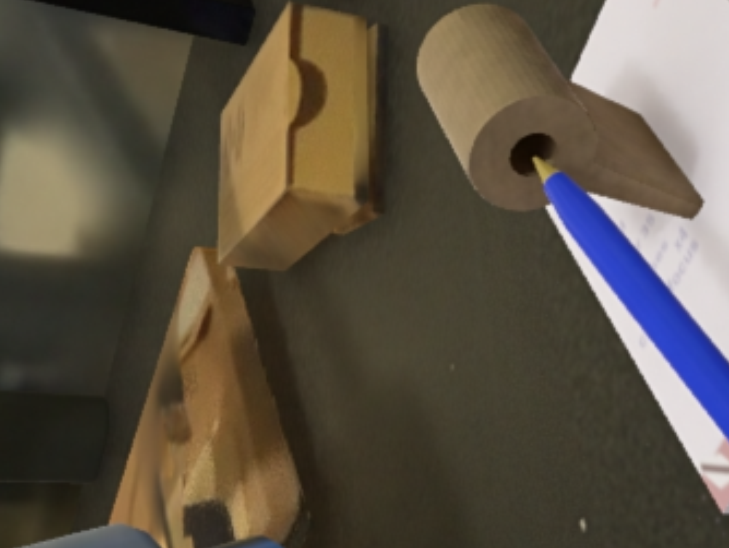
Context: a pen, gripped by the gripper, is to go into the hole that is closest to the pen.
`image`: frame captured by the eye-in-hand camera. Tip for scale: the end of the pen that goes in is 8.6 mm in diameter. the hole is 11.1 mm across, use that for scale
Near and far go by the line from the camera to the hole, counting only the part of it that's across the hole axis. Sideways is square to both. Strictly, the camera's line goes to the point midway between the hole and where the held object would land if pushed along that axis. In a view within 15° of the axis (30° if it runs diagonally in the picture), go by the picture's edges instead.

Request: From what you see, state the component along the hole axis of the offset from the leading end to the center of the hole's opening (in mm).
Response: 1 mm
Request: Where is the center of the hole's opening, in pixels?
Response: (533, 155)
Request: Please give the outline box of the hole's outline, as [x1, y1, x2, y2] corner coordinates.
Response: [509, 132, 558, 176]
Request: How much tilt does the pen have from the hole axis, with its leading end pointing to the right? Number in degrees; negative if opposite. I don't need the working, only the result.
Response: -5
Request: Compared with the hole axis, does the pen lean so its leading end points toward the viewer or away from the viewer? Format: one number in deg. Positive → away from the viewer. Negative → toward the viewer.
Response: -5
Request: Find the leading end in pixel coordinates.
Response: (534, 158)
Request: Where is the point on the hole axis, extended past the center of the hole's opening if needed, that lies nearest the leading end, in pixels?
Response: (535, 157)
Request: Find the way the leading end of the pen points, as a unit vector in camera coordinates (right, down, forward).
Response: [-0.49, -0.64, 0.59]
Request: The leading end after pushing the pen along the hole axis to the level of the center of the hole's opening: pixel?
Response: (533, 156)
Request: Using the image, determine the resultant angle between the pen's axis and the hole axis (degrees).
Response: 7°
